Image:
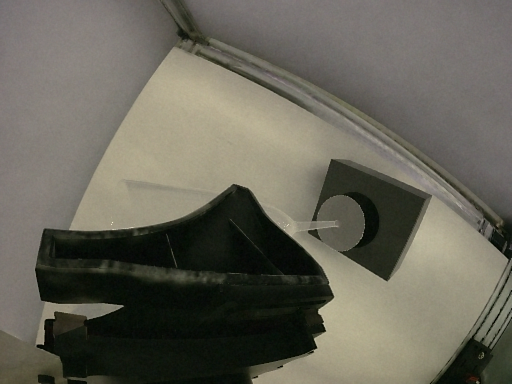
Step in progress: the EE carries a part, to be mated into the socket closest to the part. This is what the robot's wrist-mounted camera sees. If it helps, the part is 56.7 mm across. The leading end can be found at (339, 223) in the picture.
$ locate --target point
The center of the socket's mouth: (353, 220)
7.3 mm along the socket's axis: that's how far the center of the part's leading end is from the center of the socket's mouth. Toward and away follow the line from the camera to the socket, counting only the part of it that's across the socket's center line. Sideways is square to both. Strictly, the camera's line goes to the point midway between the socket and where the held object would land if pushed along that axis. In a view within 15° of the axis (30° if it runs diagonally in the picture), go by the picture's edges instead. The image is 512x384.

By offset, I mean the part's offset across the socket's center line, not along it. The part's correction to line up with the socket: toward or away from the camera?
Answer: Toward
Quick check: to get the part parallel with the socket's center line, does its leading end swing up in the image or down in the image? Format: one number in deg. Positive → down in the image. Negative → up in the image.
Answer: -7
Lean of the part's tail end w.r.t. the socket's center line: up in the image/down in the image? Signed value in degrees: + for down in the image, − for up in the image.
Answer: -7
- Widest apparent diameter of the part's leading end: 56 px
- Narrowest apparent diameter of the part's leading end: 48 px
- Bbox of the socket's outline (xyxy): [329, 192, 379, 247]
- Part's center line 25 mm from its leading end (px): (326, 224)
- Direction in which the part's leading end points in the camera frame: [0.74, 0.05, 0.67]
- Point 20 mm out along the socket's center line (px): (344, 223)
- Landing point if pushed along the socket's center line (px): (343, 222)
